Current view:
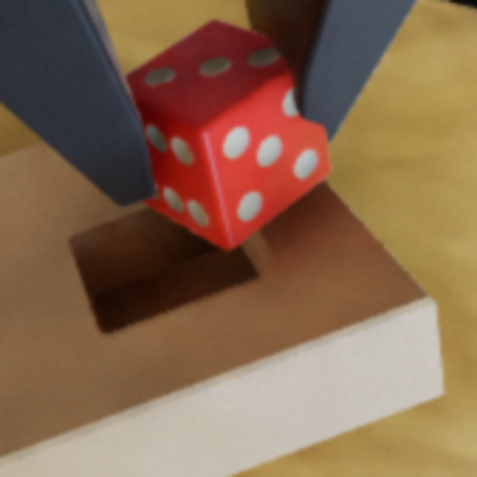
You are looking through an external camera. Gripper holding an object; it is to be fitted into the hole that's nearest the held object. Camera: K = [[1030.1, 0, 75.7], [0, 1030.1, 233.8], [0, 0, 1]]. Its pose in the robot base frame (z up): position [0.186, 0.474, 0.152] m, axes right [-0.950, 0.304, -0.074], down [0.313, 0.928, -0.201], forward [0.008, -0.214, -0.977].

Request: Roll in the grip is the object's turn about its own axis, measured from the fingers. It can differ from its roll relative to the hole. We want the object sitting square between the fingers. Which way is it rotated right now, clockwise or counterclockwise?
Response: Right now it's rotated counterclockwise, by 29°.

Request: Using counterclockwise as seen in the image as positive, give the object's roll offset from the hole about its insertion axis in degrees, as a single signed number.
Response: 24

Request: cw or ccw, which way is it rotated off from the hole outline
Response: ccw

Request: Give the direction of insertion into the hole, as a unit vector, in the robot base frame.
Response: [0.00, 0.69, -0.72]

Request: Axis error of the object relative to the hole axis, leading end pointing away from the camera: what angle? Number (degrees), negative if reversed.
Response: 2

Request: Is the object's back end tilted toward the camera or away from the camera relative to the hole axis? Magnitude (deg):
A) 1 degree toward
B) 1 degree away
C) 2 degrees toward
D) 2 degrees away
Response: C

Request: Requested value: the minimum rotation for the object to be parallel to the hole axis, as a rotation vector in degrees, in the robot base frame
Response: [2, 0, 0]

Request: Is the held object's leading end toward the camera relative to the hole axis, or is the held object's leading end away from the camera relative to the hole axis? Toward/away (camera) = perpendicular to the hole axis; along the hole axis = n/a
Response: Away

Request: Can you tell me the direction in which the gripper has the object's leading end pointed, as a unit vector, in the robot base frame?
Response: [0.00, 0.66, -0.75]

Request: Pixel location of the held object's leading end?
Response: (233, 188)

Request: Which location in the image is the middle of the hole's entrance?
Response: (167, 251)

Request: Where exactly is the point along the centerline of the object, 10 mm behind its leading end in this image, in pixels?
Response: (217, 108)

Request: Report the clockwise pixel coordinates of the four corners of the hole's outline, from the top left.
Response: (62, 239), (224, 179), (288, 266), (102, 335)

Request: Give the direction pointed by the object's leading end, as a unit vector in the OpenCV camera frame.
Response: [0.25, 0.76, 0.59]

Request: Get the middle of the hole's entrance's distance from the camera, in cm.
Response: 10.6 cm

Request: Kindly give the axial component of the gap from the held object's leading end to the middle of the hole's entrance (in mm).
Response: 2.0 mm

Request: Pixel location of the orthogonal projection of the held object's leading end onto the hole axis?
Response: (163, 236)
